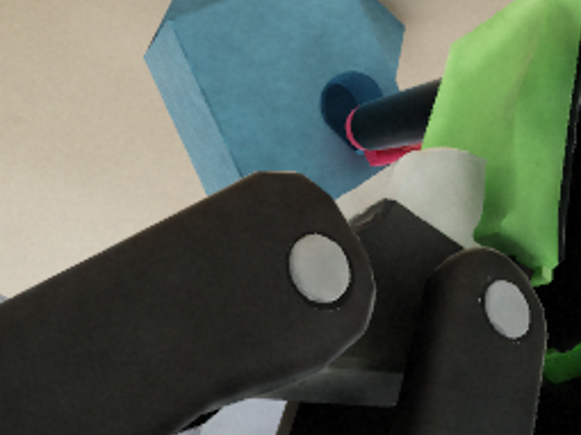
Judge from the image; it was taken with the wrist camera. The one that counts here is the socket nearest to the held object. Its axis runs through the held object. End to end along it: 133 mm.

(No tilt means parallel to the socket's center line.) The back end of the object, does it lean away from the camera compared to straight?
Yes
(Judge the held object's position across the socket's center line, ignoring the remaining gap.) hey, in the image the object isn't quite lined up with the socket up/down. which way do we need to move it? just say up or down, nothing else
up
